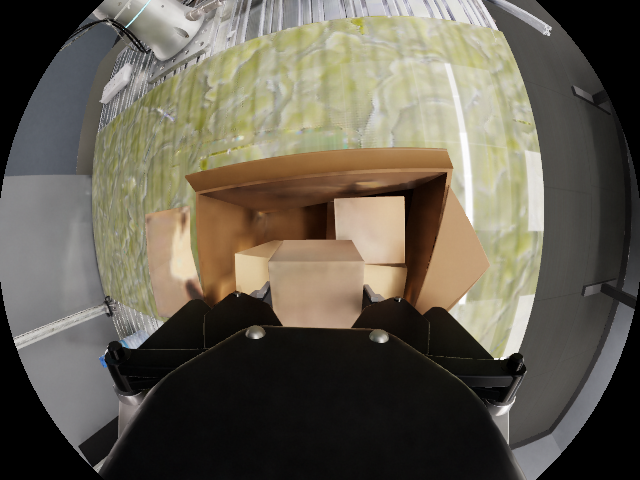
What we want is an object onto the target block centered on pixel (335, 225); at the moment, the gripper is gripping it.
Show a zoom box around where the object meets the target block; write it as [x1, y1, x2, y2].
[240, 160, 420, 340]
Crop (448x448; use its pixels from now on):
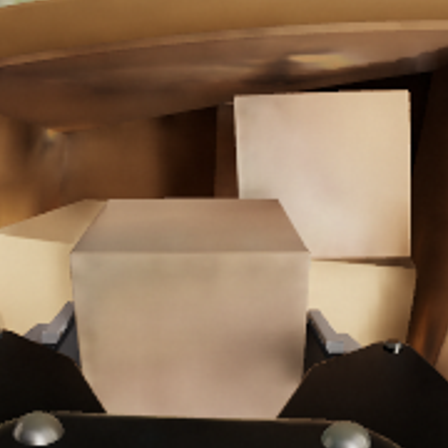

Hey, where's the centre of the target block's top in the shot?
x=236, y=163

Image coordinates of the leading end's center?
x=195, y=276

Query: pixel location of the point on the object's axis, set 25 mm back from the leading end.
x=195, y=307

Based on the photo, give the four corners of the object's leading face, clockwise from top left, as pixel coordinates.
x=108, y=198, x=281, y=197, x=273, y=345, x=116, y=346

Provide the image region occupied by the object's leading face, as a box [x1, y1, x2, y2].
[108, 197, 281, 346]

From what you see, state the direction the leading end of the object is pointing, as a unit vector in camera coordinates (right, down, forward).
[-0.02, -0.25, 0.97]

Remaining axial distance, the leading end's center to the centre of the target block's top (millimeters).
Can't tell exactly from nearly end-on: probably 51 to 77 mm. A look from the side would settle it.

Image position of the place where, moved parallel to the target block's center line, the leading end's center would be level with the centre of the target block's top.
x=228, y=237

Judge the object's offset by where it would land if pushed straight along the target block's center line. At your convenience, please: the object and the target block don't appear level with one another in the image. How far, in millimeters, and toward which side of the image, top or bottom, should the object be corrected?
Toward the top, 34.1 mm

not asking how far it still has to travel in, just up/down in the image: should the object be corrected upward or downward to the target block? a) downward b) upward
b

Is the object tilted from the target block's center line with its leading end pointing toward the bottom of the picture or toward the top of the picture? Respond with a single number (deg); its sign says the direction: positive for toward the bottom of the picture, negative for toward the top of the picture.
-6

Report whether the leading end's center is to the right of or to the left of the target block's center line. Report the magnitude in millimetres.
3.6 mm left

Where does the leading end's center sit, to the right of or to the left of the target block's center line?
Left
